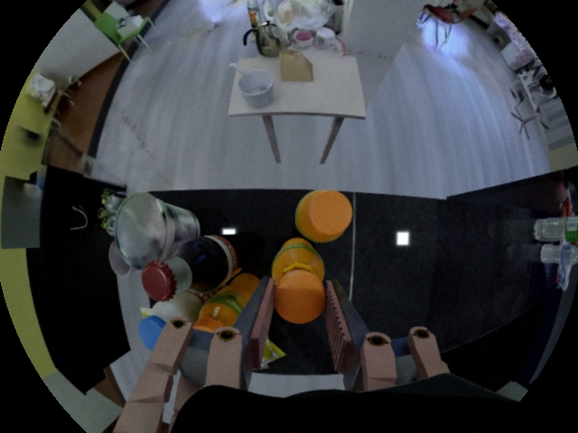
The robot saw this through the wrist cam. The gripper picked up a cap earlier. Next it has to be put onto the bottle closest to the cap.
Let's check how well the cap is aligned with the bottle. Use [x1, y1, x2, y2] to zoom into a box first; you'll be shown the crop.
[250, 240, 350, 340]
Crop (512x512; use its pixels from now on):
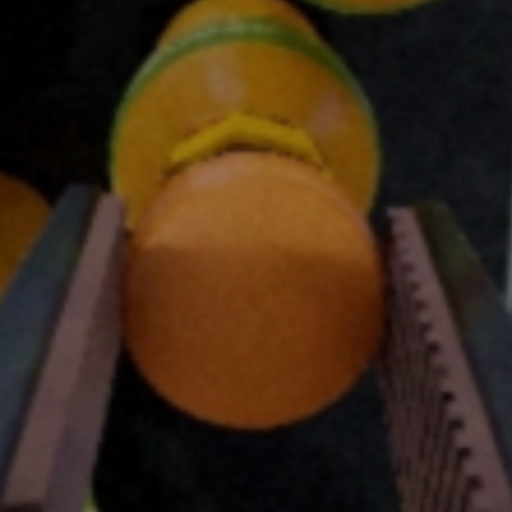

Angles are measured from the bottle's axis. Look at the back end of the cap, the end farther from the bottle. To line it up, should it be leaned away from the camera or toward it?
Away

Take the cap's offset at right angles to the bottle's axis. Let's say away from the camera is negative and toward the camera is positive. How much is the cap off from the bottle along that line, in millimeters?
-4.1 mm

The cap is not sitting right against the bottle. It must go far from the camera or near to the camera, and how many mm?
Near to the camera, by 4.1 mm.
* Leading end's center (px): (250, 275)
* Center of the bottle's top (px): (248, 226)
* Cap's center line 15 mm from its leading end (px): (252, 303)
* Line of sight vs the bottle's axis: 16°
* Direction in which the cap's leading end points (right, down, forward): [0.03, 0.16, 0.99]
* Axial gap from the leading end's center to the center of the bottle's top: 9.0 mm
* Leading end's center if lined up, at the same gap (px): (249, 245)
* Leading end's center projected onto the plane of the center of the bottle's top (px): (249, 254)
